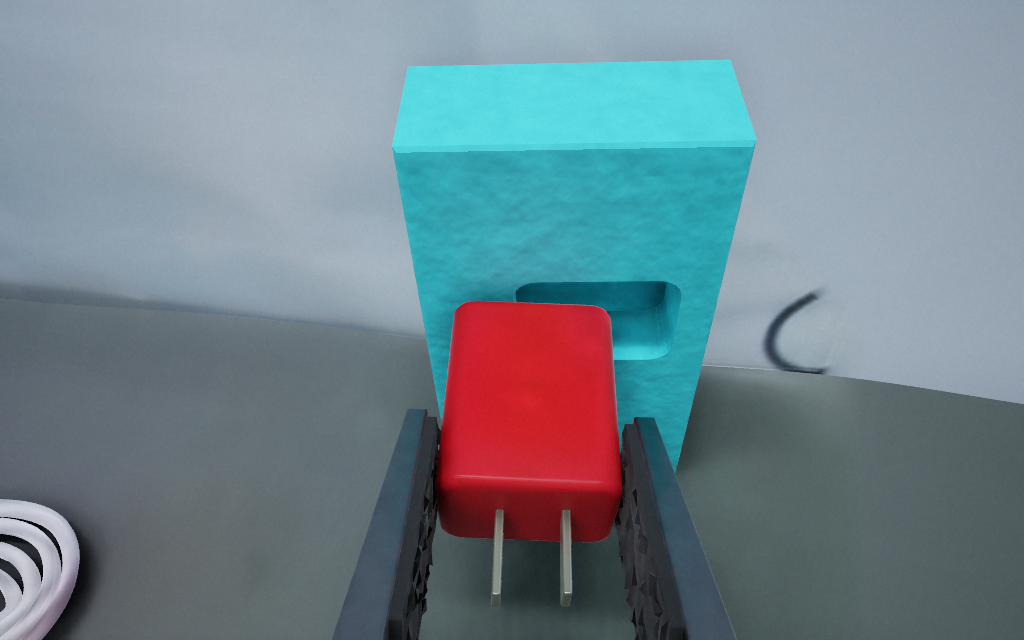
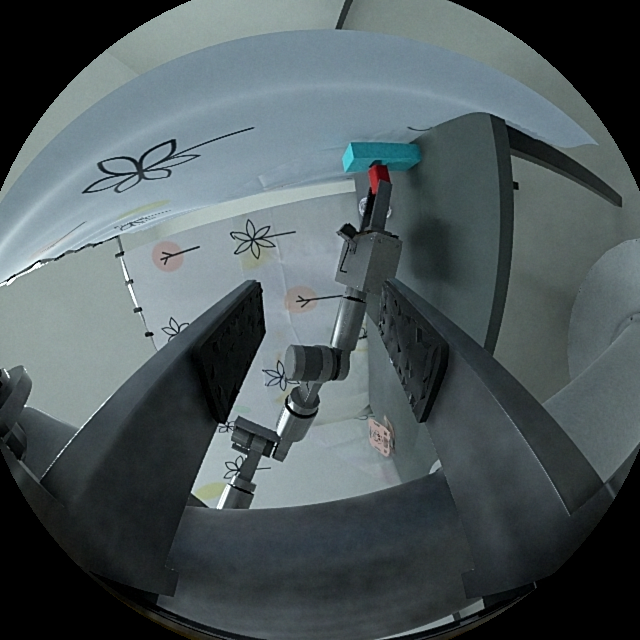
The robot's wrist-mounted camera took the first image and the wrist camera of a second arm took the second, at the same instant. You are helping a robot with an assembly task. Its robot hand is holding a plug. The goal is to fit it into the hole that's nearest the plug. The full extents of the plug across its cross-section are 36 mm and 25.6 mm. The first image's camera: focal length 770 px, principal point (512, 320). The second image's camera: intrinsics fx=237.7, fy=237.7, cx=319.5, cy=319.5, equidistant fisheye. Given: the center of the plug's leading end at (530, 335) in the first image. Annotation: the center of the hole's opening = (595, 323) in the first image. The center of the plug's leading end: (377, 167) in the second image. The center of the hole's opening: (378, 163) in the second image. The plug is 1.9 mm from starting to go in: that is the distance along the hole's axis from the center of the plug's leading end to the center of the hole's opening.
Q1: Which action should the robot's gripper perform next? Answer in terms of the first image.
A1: Roll the plug 3° anticlockwise, as seen from its rear end. Move the plug 15.2 mm to the right and 1.3 mm nearer to the camera. Then slide it straight in.
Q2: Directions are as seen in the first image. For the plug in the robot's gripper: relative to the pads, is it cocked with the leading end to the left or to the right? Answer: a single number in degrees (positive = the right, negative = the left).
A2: +1
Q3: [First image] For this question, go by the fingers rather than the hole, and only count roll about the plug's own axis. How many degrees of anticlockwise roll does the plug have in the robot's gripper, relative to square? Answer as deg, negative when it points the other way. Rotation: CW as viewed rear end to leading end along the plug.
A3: +1
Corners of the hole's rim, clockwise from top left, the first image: (512, 282), (684, 280), (669, 359), (515, 360)
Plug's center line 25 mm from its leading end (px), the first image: (529, 424)
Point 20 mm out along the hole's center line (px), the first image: (600, 391)
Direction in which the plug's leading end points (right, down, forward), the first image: [0.03, -0.76, 0.65]
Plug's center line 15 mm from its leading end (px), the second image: (378, 175)
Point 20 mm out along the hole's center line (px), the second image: (381, 174)
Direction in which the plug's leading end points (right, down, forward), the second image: [-0.17, -0.94, -0.28]
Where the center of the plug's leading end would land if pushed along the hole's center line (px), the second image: (377, 166)
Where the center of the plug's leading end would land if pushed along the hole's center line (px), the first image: (530, 329)
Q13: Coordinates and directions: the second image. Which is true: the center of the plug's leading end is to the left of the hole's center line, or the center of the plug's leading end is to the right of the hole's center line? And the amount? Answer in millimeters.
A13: Left, 4.1 mm
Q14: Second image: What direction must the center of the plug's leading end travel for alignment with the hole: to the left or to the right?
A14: Right
